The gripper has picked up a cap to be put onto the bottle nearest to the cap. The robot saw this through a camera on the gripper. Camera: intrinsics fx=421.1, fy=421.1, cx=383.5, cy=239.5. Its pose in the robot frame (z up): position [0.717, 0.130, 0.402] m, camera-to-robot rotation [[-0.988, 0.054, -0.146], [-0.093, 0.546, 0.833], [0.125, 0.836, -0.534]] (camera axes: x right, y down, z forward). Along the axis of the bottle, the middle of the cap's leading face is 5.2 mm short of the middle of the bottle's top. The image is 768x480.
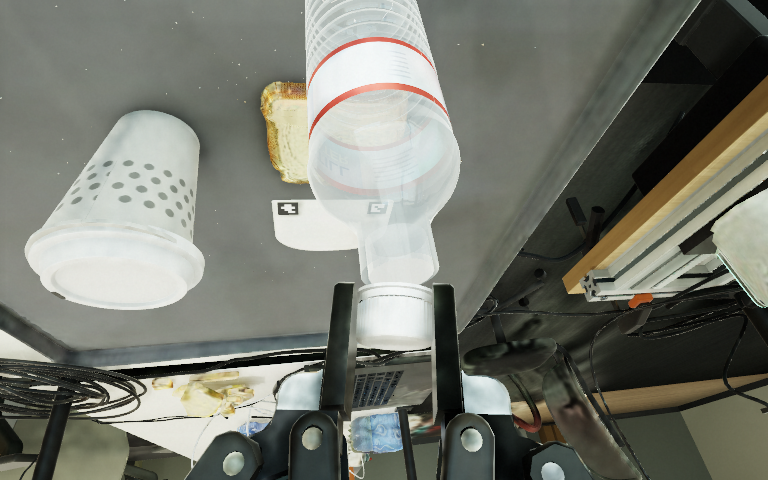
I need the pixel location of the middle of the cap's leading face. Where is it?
(396, 294)
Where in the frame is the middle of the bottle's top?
(401, 275)
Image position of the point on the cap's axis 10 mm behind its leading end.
(395, 323)
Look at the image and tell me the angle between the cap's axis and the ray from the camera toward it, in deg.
72
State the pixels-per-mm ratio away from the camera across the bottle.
1.4
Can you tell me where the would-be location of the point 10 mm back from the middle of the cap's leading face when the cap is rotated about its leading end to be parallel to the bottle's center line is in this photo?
(400, 322)
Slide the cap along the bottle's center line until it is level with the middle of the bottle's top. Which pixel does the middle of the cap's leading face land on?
(394, 280)
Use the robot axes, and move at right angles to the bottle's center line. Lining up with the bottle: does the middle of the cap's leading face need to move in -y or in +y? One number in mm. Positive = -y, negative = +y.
3.6
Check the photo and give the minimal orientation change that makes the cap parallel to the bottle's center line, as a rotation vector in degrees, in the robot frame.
[8, -9, 0]
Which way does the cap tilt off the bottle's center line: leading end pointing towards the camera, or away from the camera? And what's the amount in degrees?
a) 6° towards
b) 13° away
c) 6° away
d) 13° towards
a
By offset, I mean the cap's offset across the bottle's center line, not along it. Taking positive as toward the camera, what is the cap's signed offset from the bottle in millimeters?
-3.1 mm
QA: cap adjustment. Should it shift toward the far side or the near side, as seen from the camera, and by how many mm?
Near side, 3.1 mm
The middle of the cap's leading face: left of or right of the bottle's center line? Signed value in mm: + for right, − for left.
-2.8
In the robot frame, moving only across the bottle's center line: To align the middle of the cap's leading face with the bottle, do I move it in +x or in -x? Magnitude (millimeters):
2.2 mm -x
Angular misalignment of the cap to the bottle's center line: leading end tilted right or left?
right
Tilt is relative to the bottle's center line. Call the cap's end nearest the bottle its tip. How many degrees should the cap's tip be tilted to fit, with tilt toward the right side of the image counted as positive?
-10°
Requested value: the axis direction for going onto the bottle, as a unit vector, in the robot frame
[0.00, 0.00, -1.00]
